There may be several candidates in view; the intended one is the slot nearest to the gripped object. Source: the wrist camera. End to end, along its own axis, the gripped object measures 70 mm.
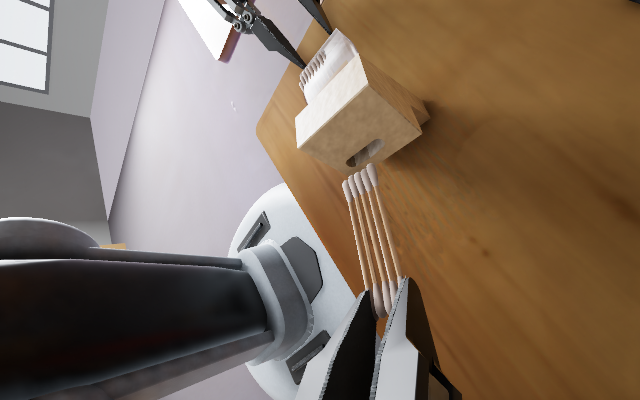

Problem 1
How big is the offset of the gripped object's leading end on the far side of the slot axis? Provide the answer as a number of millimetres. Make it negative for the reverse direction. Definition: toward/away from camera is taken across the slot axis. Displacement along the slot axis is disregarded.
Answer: -2.8
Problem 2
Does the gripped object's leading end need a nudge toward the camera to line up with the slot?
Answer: No
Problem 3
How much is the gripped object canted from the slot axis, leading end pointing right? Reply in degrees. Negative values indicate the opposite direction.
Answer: 0
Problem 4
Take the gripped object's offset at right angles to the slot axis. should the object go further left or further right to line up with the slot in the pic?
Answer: further right
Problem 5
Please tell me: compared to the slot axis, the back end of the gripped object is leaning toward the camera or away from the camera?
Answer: Away
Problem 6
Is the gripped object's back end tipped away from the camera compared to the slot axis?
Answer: Yes
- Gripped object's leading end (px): [358, 171]
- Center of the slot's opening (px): [365, 154]
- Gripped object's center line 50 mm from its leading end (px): [380, 267]
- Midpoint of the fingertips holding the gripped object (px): [388, 286]
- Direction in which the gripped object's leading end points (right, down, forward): [-0.12, -0.87, 0.48]
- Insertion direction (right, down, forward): [-0.10, -0.83, 0.55]
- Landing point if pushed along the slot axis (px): [354, 153]
